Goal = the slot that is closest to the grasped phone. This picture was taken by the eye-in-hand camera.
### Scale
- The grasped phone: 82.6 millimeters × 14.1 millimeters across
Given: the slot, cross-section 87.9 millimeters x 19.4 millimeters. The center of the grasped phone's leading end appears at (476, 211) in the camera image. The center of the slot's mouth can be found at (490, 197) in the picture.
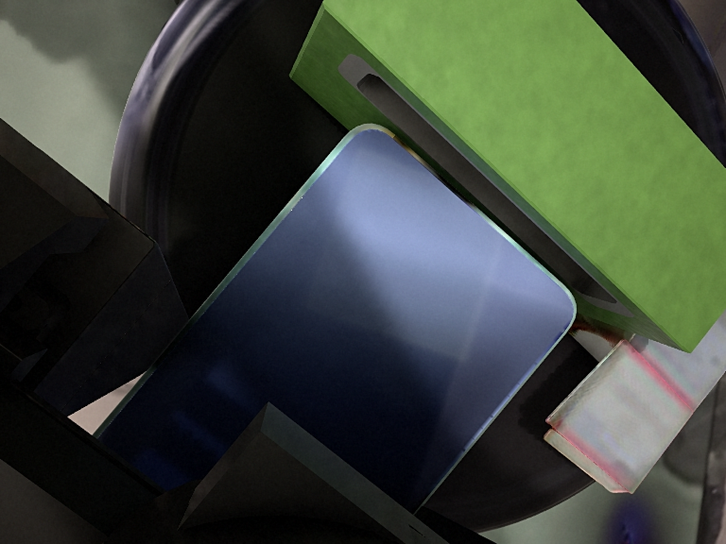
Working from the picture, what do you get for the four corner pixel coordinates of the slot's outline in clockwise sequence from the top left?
(354, 85), (371, 70), (622, 306), (578, 292)

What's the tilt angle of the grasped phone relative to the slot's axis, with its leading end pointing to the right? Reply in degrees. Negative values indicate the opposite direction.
1.2

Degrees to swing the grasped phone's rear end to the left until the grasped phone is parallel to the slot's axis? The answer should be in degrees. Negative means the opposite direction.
-1.2

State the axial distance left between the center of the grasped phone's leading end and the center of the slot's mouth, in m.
0.0019 m

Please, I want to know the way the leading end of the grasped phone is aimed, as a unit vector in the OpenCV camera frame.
[0.64, -0.77, 0.02]

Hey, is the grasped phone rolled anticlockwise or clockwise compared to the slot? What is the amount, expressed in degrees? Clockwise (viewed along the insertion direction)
anticlockwise, 8.0 degrees

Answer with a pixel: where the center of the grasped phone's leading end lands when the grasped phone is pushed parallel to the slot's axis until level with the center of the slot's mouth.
(480, 206)

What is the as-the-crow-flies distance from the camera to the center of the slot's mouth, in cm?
15.0 cm

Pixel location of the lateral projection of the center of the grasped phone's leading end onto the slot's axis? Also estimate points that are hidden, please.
(485, 203)

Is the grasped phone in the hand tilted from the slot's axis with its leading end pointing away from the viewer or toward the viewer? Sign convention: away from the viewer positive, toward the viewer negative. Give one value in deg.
-0.1

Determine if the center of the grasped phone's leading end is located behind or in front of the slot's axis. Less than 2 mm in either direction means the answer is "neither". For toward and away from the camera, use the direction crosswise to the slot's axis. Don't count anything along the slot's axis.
behind

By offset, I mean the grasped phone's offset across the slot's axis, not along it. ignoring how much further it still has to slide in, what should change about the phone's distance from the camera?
make it closer
